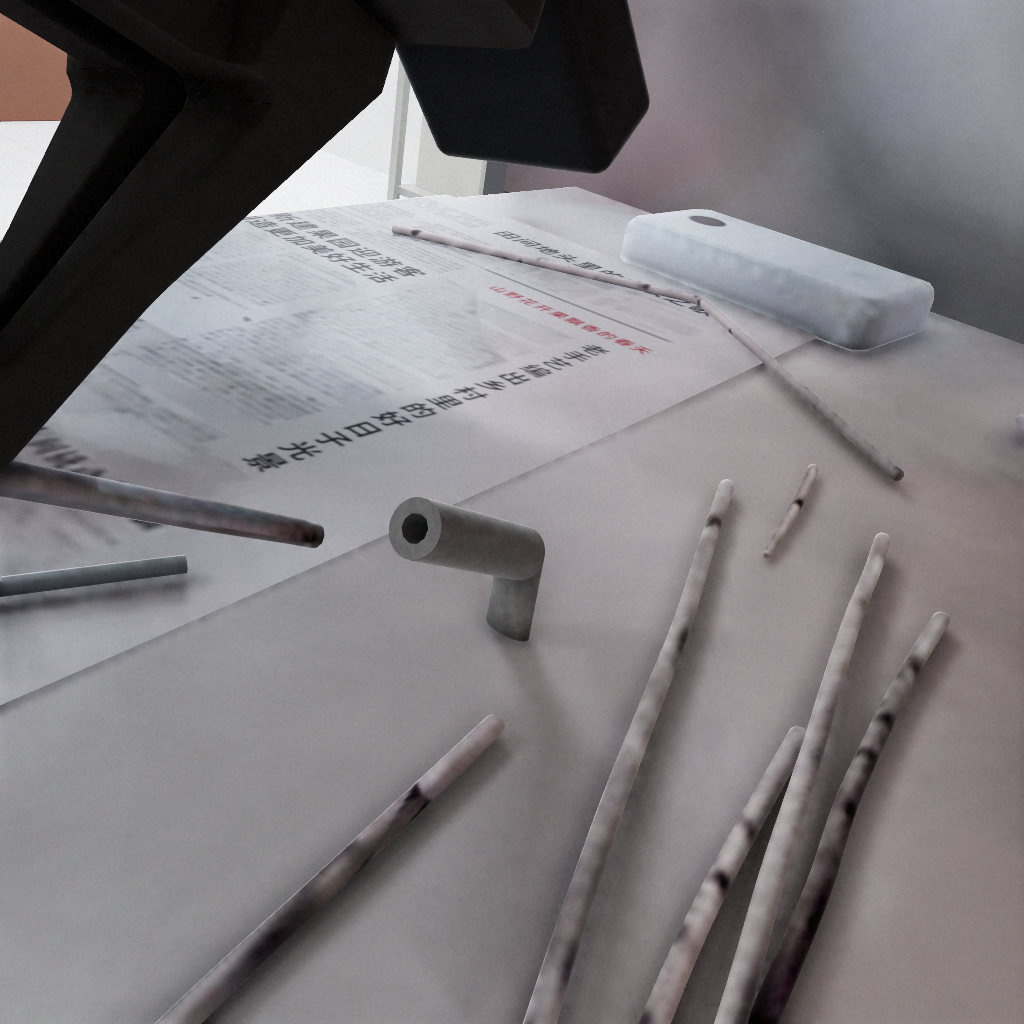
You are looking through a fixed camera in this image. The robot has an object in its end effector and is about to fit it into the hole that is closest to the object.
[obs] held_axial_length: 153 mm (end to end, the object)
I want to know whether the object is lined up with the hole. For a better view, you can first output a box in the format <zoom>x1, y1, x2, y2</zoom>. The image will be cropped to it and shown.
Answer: <zoom>180, 410, 510, 740</zoom>
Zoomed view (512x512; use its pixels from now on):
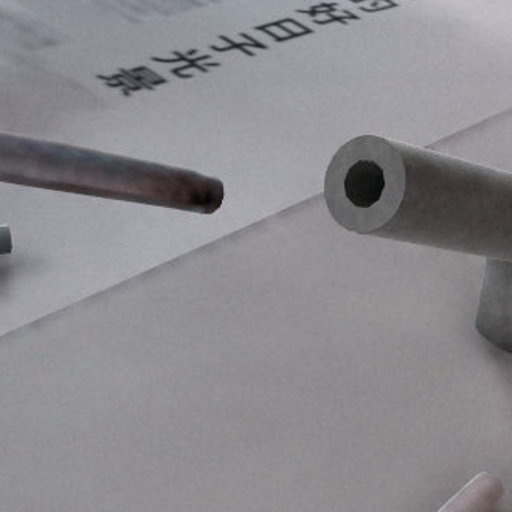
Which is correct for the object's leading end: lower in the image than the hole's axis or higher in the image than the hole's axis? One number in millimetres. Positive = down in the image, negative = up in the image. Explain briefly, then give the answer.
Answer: Leading end at (209, 194), hole at (364, 183)
Gap along the axis ≈ 25.2 mm
Pushed straight in, it lands at (334, 218)
Its miss has a component of 40.7 px down in the image
Scale that way ≈ 7.73 px/mm
Offset = 40.7 / 7.73 = 5.3 mm
Answer: 5.3
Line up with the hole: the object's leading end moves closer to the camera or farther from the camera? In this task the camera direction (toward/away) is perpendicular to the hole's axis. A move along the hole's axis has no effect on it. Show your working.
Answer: Leading end at (209, 194), hole at (364, 183)
Gap along the axis ≈ 25.2 mm
Pushed straight in, it lands at (334, 218)
Its miss has a component of 21.1 px farther from the camera
Scale that way ≈ 6.3 px/mm
Offset = 21.1 / 6.3 = 3.3 mm
Answer: closer
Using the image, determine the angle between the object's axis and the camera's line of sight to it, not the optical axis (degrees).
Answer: 40
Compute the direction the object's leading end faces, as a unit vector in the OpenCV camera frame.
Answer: [0.48, 0.14, 0.87]
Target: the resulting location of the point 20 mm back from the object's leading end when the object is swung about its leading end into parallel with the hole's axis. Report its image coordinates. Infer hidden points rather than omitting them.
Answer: (87, 170)
